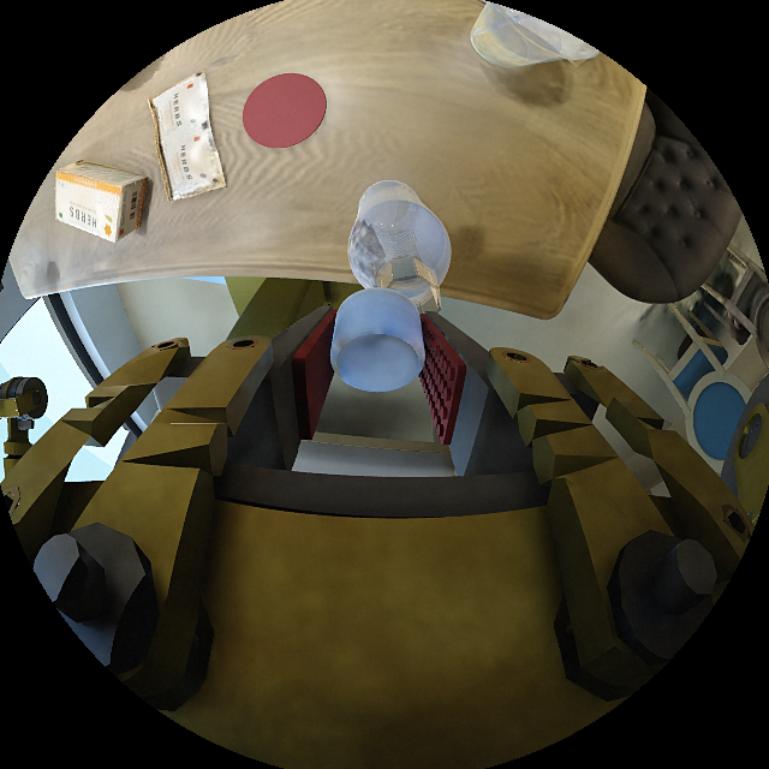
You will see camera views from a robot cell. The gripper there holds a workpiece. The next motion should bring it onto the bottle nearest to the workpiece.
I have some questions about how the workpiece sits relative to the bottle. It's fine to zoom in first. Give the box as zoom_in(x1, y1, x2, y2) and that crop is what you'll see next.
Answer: zoom_in(250, 210, 460, 420)
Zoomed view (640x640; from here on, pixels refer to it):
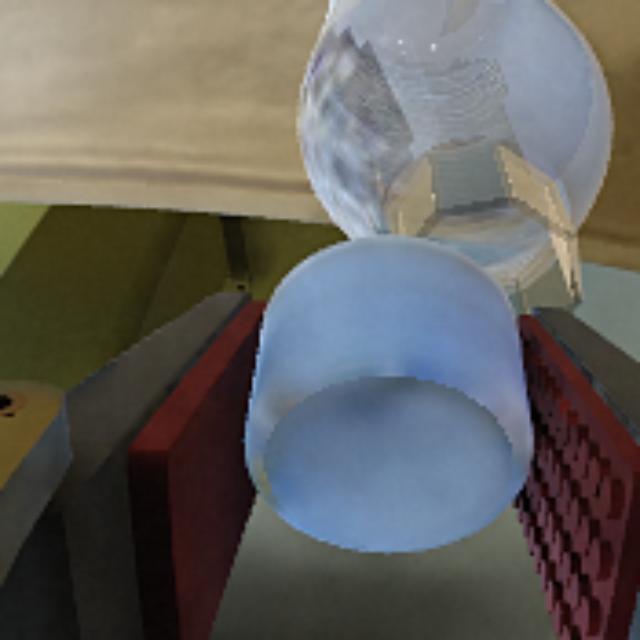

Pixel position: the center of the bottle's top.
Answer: (489, 284)

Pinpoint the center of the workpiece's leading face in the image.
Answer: (389, 340)

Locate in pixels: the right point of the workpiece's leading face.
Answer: (517, 331)

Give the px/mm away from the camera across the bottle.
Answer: 6.3

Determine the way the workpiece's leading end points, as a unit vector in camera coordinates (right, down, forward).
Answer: [-0.01, -0.77, 0.64]

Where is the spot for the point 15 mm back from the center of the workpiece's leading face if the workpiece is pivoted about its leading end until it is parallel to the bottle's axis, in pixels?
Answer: (389, 417)

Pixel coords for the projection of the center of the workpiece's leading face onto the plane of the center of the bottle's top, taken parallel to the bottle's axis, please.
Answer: (389, 298)

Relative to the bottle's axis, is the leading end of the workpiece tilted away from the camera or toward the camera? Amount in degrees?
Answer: toward, 3°

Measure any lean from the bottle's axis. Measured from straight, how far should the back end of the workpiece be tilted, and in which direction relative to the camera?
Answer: 3°, toward the camera

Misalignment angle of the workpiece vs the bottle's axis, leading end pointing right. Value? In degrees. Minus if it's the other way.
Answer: 1

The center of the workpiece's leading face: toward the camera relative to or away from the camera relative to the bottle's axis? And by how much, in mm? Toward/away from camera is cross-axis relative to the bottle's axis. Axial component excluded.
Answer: away, 0.8 mm

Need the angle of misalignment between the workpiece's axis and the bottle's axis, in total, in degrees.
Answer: 3°
